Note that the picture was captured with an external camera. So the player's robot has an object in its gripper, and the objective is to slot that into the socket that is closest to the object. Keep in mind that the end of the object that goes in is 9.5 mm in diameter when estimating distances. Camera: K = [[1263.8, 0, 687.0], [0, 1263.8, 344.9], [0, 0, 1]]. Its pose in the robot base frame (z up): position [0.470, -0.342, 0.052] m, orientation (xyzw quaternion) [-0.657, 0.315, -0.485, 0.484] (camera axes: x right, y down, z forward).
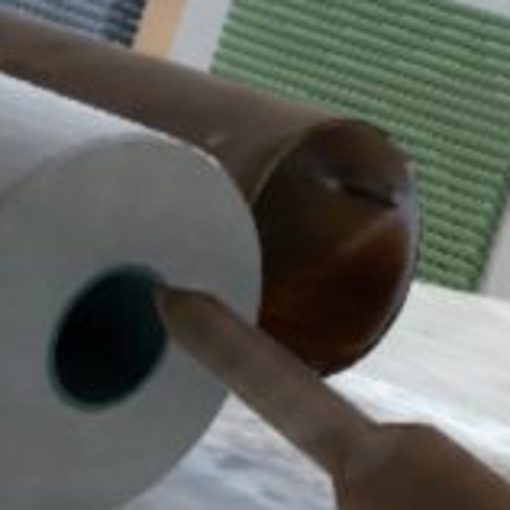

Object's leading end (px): (148, 281)
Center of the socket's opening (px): (114, 338)
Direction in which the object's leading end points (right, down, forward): [-0.74, -0.46, 0.49]
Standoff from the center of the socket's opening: 1.3 mm
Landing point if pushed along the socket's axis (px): (136, 276)
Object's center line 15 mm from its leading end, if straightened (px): (292, 343)
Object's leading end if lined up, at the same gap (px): (126, 344)
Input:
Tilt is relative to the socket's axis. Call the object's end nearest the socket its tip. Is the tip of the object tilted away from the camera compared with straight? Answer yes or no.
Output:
yes
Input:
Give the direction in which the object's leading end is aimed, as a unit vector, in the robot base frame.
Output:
[0.19, 0.97, 0.16]
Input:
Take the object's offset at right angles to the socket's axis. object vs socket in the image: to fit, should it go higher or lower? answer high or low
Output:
low
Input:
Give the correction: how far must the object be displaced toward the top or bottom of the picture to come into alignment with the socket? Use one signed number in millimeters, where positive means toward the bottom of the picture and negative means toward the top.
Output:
+5.3 mm
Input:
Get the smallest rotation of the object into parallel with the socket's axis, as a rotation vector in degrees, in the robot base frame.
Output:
[-9, 0, 11]
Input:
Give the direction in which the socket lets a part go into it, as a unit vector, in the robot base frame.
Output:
[0.00, 1.00, 0.00]
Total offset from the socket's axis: 5.4 mm
